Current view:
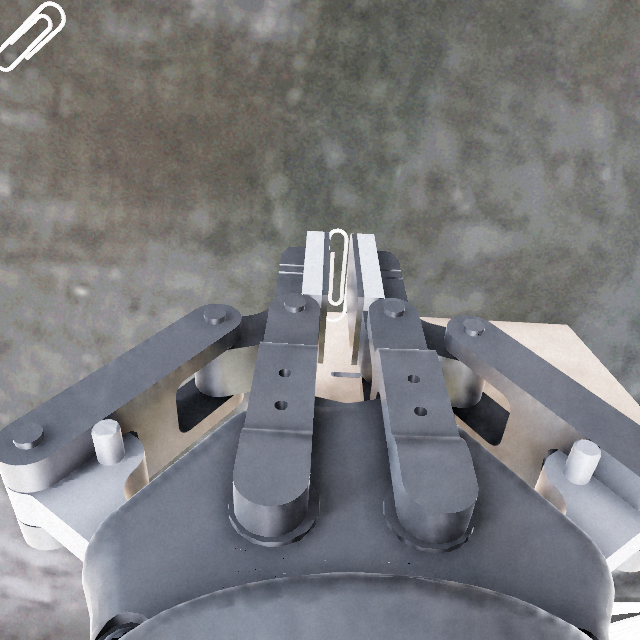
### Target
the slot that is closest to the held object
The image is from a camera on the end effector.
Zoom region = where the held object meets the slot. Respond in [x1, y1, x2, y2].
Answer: [200, 200, 410, 410]
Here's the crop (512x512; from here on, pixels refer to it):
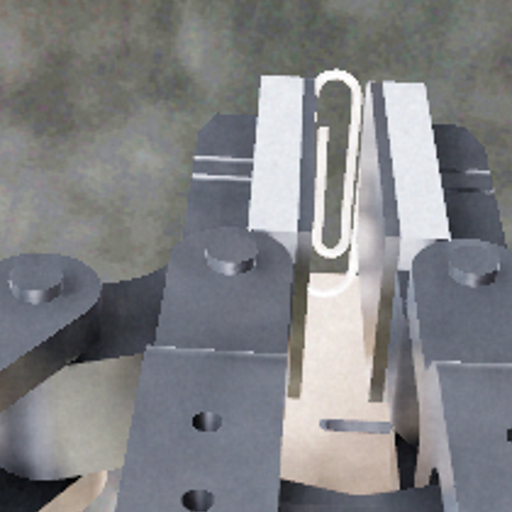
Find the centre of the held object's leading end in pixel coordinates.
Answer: (322, 297)
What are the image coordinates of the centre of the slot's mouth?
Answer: (365, 426)
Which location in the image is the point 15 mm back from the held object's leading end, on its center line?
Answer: (332, 182)
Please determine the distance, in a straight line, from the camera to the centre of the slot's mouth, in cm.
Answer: 19.3 cm
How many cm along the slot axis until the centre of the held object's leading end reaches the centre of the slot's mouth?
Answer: 1.32 cm
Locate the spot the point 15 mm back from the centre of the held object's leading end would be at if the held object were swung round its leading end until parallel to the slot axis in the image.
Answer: (330, 188)
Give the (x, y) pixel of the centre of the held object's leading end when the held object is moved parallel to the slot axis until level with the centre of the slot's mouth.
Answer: (315, 387)
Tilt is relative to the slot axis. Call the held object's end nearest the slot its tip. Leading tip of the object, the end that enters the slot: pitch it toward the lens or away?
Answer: Away
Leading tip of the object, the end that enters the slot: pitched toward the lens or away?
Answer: Toward the lens
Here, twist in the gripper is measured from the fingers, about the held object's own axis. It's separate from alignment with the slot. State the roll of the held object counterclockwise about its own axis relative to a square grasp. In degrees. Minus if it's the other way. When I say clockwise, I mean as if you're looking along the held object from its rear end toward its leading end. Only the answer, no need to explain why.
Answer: +2
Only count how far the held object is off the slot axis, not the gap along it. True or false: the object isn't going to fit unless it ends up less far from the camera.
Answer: True
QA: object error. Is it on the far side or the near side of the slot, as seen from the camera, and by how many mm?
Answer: Far side, 9.4 mm
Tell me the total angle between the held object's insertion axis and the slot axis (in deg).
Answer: 12
